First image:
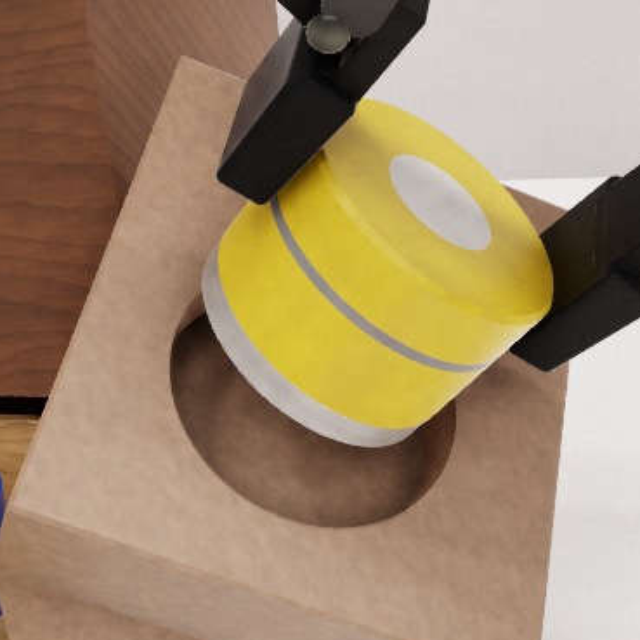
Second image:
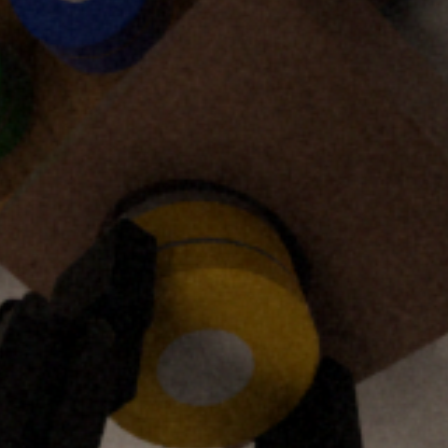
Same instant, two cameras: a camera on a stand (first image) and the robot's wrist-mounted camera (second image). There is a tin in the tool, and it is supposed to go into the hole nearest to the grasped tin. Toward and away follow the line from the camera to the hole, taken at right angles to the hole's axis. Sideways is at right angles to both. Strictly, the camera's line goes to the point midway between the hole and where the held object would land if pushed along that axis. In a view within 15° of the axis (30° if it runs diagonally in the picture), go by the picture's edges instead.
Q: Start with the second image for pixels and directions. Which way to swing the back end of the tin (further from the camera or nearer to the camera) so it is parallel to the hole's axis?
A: Further
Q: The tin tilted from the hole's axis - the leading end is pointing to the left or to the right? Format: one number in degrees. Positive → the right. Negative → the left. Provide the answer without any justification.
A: -18
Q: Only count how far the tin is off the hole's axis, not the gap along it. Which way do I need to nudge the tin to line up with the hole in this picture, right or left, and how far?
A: Right, 1.8 mm
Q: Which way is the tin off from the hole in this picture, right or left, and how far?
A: Left, 1.8 mm
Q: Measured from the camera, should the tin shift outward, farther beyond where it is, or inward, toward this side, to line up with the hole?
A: Outward
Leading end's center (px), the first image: [316, 336]
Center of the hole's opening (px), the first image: [317, 384]
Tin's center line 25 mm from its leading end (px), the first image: [430, 212]
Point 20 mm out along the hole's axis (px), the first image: [370, 314]
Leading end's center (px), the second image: [188, 278]
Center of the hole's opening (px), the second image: [200, 275]
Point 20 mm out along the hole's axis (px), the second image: [172, 341]
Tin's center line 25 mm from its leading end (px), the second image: [204, 361]
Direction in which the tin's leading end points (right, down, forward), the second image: [-0.10, -0.56, 0.82]
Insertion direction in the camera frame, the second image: [0.27, -0.61, 0.75]
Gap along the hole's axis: 6.9 mm
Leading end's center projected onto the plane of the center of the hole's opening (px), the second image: [197, 257]
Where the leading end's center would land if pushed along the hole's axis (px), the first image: [300, 360]
